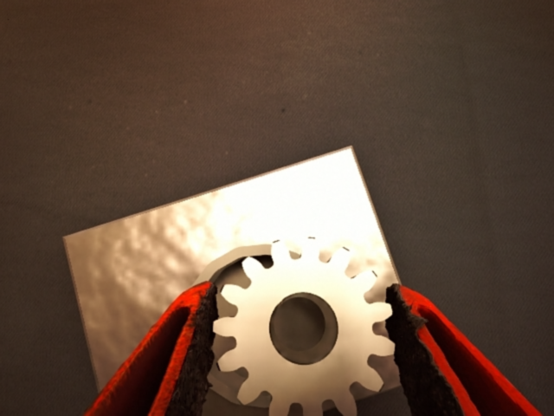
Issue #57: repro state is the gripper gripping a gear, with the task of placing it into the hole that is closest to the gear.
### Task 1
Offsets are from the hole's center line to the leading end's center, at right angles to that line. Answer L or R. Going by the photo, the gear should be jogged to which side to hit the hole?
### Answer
L
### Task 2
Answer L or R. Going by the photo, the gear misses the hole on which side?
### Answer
R
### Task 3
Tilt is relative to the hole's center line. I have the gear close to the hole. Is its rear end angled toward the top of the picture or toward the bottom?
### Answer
Top
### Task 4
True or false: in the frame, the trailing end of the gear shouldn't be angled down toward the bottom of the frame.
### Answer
False
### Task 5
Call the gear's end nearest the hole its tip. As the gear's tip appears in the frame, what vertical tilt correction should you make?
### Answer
Tip tilted up
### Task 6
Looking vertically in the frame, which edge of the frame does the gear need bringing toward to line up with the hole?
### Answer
The bottom edge
